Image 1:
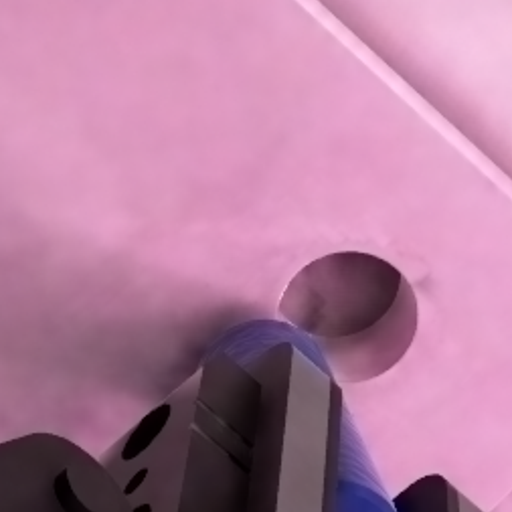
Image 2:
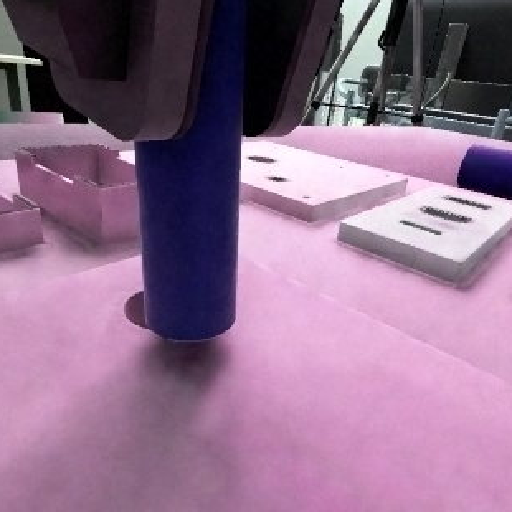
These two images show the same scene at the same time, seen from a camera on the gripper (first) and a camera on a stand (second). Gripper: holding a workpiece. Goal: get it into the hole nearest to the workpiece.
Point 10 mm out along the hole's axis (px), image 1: (356, 351)
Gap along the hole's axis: 4.1 mm
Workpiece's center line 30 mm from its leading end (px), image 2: (189, 140)
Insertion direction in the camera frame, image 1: [-0.09, -0.31, 0.95]
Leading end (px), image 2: (191, 319)
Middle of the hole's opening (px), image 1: (347, 318)
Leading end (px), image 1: (261, 381)
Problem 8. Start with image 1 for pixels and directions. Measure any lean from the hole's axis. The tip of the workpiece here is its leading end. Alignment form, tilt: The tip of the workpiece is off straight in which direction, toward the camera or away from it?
The tip is off straight by 2° away from the camera.
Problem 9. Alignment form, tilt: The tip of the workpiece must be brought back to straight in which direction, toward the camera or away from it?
The tip must be brought back 2° toward the camera.
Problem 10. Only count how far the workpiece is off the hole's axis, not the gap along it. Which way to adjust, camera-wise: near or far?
Near.
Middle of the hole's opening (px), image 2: (166, 306)
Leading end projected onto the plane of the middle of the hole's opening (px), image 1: (259, 367)
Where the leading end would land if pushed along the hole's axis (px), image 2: (190, 339)
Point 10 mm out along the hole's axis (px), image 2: (167, 261)
